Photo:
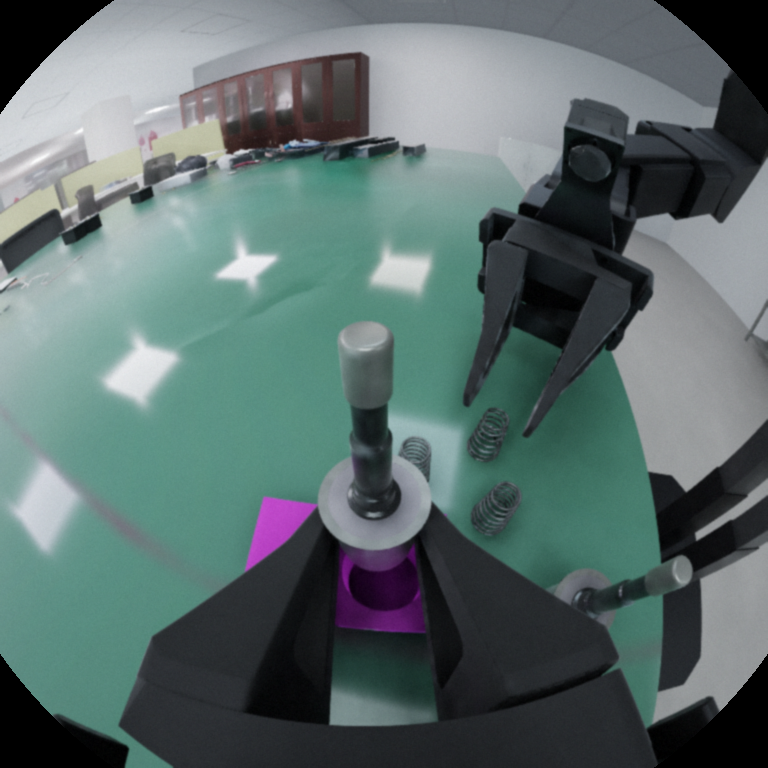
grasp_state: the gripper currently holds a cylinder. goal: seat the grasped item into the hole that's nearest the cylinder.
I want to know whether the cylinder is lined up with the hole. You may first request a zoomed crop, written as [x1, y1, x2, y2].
[180, 330, 590, 740]
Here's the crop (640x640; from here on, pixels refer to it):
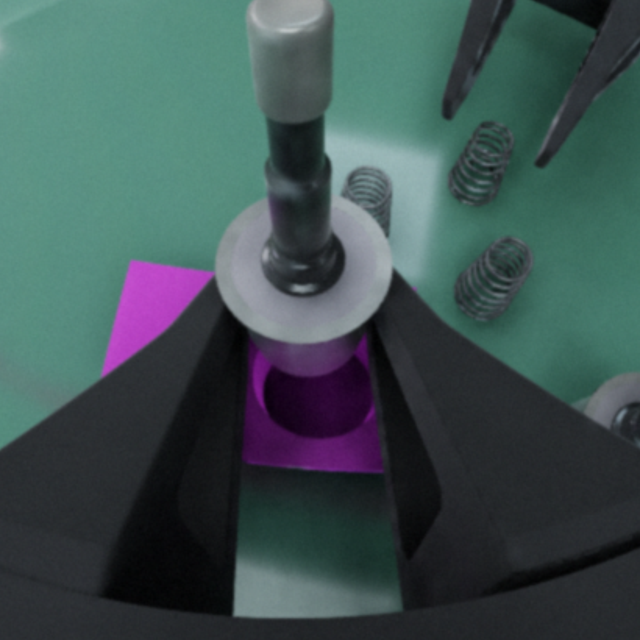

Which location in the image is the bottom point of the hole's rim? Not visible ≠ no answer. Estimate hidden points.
[320, 438]

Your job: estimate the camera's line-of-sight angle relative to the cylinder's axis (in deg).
20.8°

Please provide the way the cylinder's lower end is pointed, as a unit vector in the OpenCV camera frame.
[0.01, 0.75, 0.67]

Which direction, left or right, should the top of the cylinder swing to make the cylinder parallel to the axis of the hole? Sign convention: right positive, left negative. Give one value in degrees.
+1.2

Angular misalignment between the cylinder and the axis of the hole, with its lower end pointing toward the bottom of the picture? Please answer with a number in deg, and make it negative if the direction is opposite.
+4.7

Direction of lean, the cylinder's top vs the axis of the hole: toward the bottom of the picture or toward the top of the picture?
up

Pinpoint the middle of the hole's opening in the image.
[320, 374]

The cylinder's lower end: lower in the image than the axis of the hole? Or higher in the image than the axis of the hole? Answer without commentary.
higher

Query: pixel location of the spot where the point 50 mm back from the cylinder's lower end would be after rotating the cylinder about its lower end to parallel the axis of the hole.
[307, 228]

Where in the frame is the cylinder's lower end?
[307, 326]

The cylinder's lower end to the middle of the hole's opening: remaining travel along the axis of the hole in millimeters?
Unclear from nearly end-on: about 0 to 8 mm. A side view would help.

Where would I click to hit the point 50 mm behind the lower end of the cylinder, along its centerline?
[299, 203]

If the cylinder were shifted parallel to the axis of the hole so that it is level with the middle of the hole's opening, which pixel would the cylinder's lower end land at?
[307, 329]
